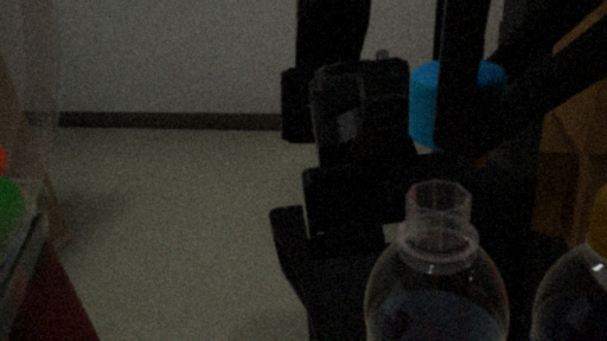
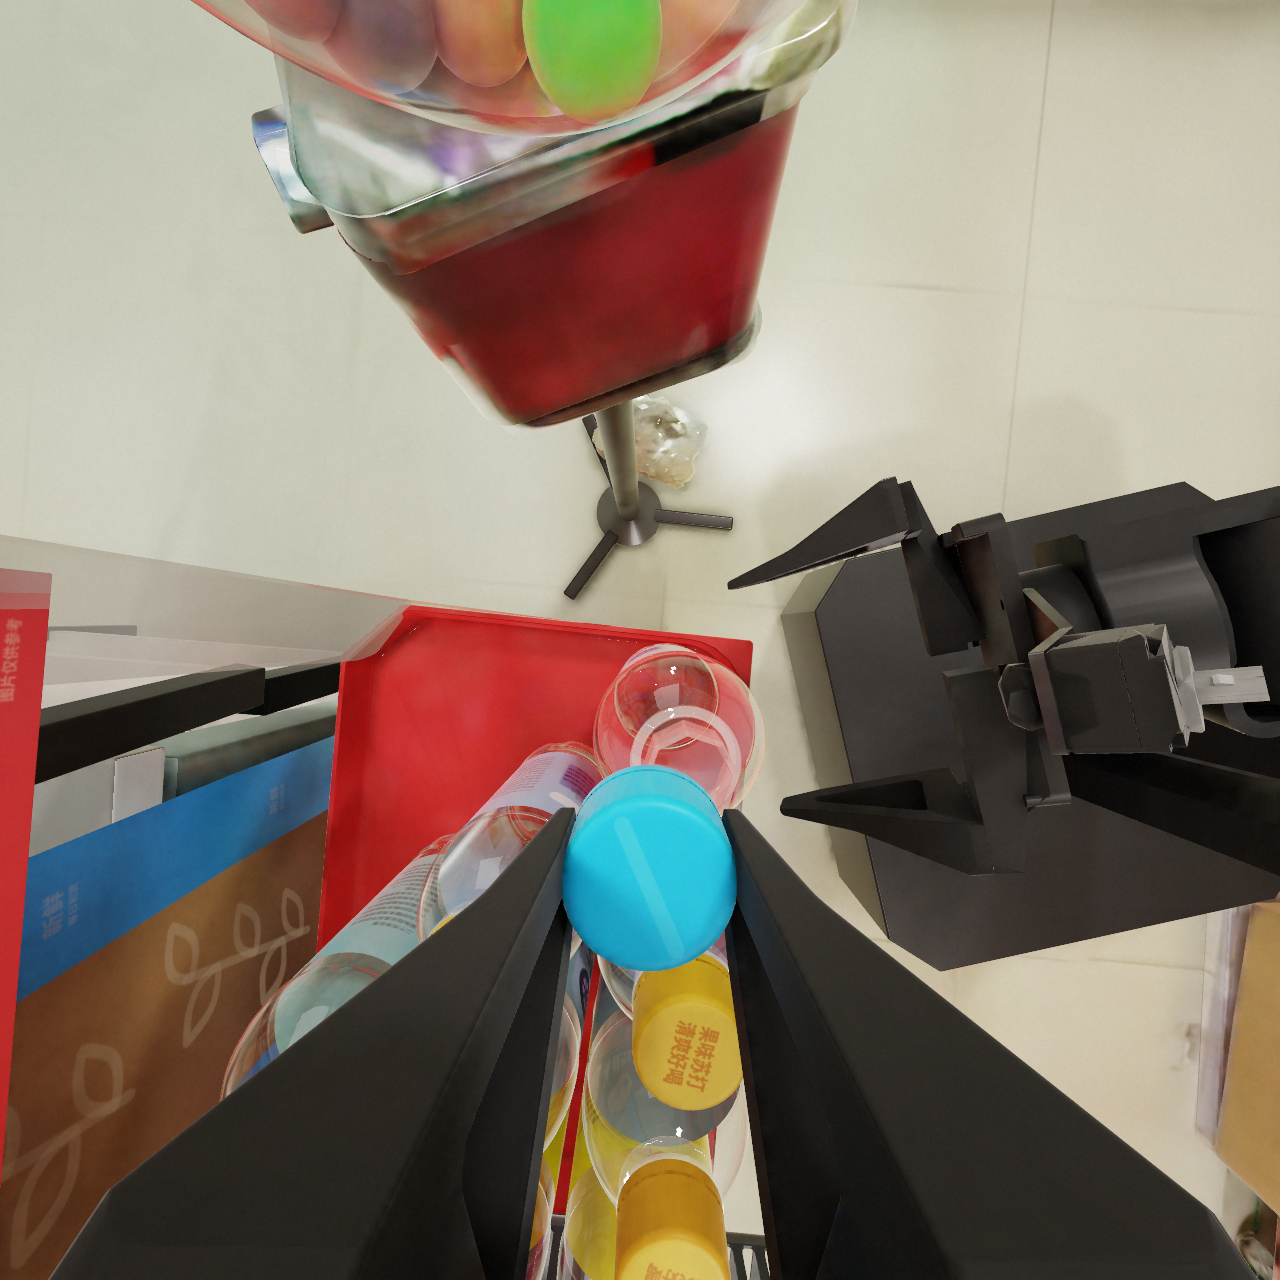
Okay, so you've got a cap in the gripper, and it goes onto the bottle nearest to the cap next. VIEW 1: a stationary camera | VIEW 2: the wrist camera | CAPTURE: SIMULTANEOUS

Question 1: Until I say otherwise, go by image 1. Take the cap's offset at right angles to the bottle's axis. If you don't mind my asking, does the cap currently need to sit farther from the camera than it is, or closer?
farther
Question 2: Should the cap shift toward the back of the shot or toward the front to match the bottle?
Toward the back
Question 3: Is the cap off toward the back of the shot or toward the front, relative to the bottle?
Toward the front
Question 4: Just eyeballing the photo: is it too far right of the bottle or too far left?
It's too far right.
